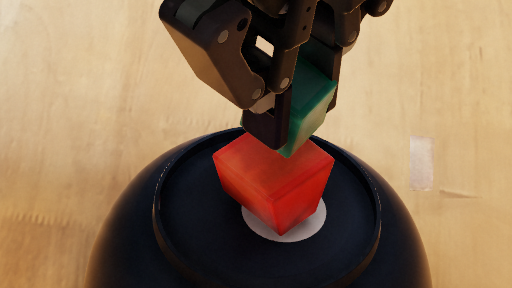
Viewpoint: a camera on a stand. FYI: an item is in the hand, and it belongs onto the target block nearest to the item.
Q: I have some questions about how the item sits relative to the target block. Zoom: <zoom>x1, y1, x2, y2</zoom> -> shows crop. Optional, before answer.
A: <zoom>140, 10, 350, 220</zoom>
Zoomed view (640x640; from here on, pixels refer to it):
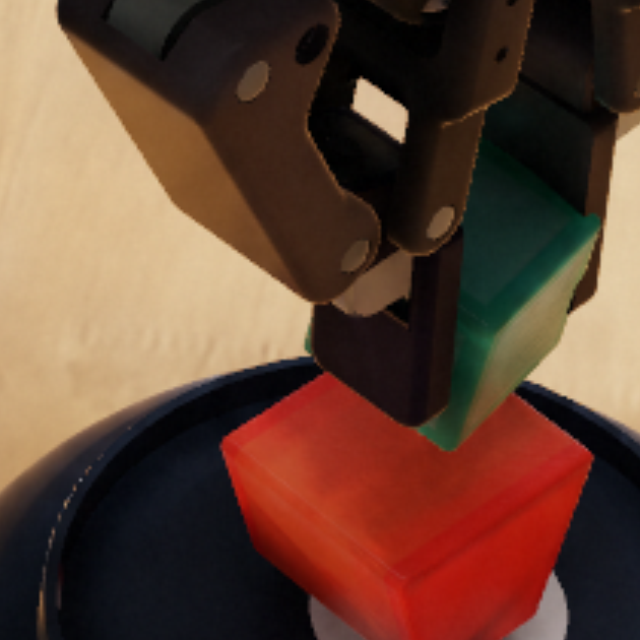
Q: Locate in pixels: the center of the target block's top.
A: (408, 444)
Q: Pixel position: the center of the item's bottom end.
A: (431, 346)
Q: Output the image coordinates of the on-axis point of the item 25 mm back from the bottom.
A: (465, 240)
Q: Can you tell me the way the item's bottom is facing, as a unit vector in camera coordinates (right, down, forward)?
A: [-0.18, 0.58, 0.79]
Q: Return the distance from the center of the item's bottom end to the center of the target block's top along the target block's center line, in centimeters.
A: 1.5 cm
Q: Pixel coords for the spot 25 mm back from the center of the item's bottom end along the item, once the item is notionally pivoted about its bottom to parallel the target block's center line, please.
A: (444, 220)
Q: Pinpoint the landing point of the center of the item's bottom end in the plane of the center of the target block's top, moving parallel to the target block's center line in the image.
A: (423, 416)
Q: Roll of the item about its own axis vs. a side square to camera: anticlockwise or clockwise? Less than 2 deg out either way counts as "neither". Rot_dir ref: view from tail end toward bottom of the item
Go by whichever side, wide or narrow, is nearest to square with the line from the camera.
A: clockwise
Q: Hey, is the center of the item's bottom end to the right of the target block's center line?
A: yes
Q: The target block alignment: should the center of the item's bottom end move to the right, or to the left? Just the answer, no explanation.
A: left
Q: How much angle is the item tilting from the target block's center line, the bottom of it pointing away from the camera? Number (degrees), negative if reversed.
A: 7
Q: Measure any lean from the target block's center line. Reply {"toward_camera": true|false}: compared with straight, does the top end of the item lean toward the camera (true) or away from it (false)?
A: {"toward_camera": true}
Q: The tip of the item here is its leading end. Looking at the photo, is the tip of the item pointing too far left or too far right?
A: It's pointing too far left.
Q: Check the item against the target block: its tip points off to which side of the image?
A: Left
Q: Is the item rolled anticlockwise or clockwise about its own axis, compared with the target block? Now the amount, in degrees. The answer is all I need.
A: anticlockwise, 10 deg
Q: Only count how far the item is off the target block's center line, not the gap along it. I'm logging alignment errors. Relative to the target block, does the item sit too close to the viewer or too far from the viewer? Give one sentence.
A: It sits too far from the viewer.
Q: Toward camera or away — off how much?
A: 6 mm away from the camera.
